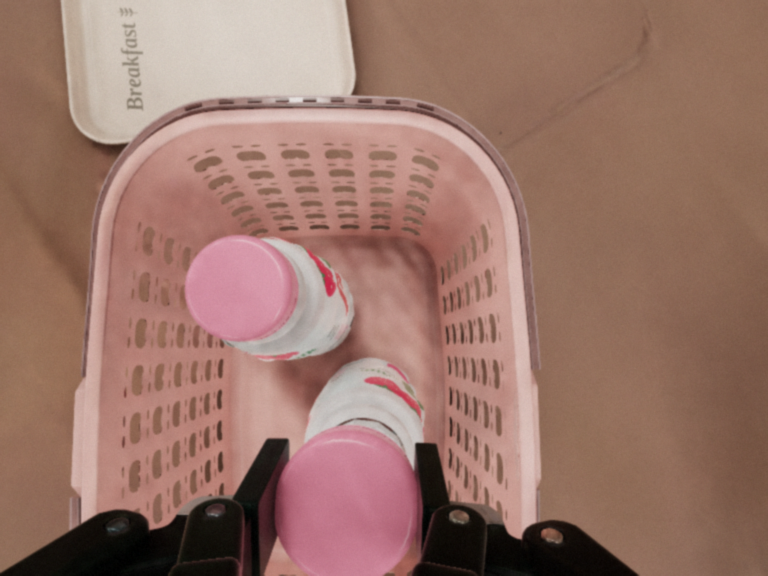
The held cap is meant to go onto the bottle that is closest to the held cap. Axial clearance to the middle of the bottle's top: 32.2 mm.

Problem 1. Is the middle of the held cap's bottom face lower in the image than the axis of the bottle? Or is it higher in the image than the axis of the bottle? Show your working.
Leading end at [350, 494], bottle at [360, 474]
Gap along the axis ≈ 32.2 mm
Pushed straight on, it lands at [355, 467]
Its miss has a component of 7.1 px toward the top of the picture
Scale that way ≈ 2.87 px/mm
Offset = 7.1 / 2.87 = 2.5 mm
So: Higher
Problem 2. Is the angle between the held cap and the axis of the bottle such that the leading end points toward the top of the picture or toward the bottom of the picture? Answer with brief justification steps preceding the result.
Leading end at [350, 494]
10 mm back along its center line: [347, 502]
If it were straight, that would be at [347, 505]
The difference has a component of 2.9 px toward the top of the picture
At about 3.73 px/mm, that's 2.9 / 3.73 = 0.8 mm
Its rear end leans asin(0.8 / 10) = 5° that way, so its leading end points toward the bottom of the picture
So: Down
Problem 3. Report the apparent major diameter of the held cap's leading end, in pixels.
143 px
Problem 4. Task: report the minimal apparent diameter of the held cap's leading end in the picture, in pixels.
134 px
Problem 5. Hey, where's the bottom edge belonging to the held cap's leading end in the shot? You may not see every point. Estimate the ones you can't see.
[349, 567]
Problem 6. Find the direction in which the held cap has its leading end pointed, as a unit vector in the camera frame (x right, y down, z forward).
[-0.01, 0.17, 0.99]
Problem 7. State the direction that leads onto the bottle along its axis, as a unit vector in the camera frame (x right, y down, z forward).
[0.00, 0.09, 1.00]
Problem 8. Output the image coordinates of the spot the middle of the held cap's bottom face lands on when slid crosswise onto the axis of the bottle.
[356, 503]
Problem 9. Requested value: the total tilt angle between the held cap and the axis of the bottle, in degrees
4°
